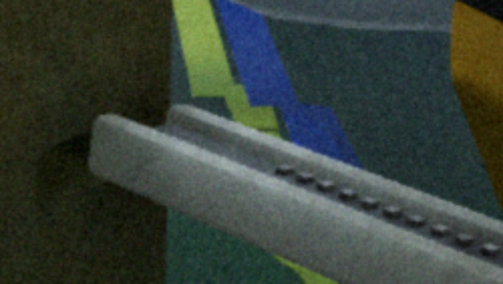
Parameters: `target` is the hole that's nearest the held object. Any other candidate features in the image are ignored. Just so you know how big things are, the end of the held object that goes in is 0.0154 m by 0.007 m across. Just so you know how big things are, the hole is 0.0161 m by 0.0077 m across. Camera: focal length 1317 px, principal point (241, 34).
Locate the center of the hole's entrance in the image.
(84, 162)

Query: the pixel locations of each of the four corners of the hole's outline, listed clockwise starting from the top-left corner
(36, 153), (129, 112), (128, 169), (37, 215)

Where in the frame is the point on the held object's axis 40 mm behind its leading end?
(423, 253)

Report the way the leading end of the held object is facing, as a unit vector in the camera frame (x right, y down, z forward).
[-0.74, -0.23, 0.63]

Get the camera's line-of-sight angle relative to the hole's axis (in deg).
53°

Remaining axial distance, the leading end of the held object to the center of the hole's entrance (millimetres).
6 mm

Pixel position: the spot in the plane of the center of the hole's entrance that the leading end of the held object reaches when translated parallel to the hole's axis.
(92, 121)

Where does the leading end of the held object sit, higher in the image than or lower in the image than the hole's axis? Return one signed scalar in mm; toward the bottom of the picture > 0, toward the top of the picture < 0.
-5

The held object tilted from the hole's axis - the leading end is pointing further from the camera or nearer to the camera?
further

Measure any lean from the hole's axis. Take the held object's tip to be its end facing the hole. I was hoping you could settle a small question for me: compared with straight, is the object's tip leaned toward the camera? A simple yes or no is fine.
No

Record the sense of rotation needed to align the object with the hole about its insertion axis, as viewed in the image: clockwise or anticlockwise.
anticlockwise

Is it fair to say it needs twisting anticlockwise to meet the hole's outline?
Yes

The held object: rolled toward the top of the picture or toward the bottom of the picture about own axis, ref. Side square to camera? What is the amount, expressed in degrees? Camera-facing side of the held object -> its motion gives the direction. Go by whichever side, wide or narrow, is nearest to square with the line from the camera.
down, 22°
